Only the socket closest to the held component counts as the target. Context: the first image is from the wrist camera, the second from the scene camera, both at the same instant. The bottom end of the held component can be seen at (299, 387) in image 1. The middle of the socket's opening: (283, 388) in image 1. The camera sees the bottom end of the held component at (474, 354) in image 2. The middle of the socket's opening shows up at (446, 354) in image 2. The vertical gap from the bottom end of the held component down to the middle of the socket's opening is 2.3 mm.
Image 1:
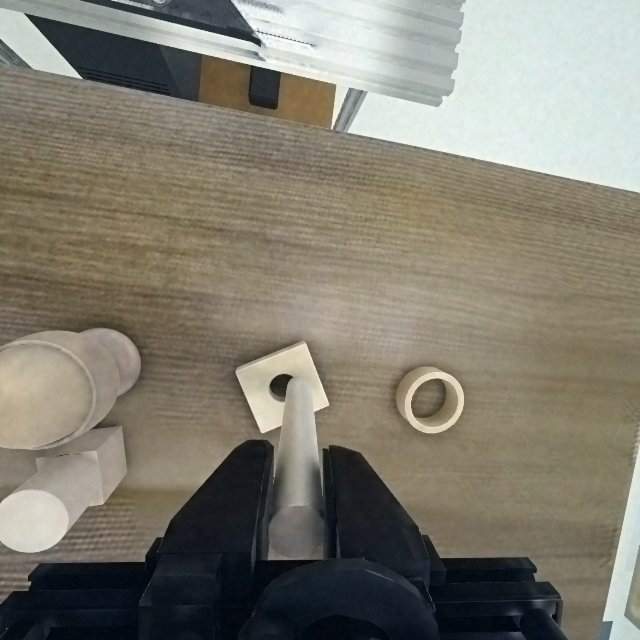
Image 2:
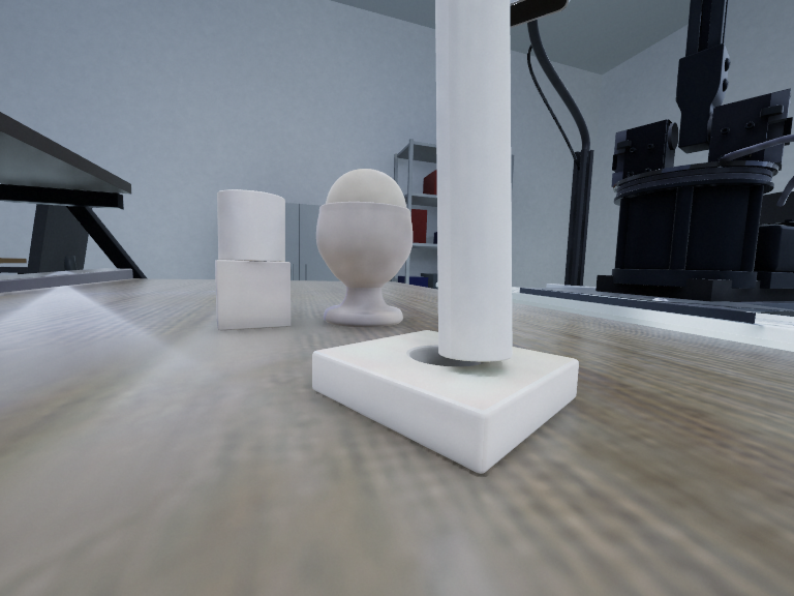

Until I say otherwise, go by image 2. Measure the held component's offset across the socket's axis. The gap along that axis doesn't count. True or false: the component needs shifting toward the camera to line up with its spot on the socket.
False

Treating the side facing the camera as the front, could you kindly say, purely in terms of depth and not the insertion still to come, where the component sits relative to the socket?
In front of it

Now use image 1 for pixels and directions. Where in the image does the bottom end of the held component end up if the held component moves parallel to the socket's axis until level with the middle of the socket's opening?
(298, 386)

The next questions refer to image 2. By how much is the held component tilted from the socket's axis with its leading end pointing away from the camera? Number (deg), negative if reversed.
-4

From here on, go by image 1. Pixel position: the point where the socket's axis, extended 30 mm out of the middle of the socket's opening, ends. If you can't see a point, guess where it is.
(286, 405)

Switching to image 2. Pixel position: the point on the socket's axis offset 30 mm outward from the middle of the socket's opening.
(452, 223)

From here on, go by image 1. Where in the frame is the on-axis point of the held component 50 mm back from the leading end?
(300, 420)

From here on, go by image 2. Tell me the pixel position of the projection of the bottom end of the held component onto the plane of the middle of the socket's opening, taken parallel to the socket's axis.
(473, 365)

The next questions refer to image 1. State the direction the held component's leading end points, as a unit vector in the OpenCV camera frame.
[-0.07, -0.09, 0.99]

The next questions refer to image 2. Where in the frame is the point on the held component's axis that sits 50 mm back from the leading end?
(476, 111)

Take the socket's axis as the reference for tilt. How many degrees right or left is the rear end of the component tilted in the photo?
2° left.

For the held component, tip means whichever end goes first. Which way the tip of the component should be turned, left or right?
It should be turned to the left.

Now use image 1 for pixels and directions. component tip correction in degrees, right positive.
-4
